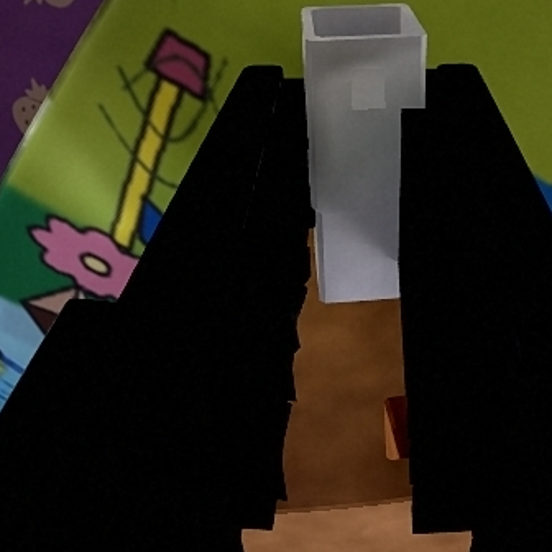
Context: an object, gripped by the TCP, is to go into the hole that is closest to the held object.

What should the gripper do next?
Tilt the object's rear end 11 deg to the left, pivoting on its leading end. Roll it 6 deg clockwise, as seen from its rear end. Move the object 0.0032 m to the right. Then guide it straight in.
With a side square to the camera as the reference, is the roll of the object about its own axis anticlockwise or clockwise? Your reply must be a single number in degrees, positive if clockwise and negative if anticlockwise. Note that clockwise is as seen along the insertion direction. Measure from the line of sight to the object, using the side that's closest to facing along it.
-6
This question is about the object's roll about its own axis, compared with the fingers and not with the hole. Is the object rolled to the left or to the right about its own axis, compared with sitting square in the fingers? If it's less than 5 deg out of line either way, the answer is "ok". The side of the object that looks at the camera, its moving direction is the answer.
Right
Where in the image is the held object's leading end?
(362,272)
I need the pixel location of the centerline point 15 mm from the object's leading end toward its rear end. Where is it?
(361,138)
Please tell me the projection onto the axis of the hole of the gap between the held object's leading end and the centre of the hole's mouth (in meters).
0.0242
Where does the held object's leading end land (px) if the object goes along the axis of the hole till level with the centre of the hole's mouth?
(401,428)
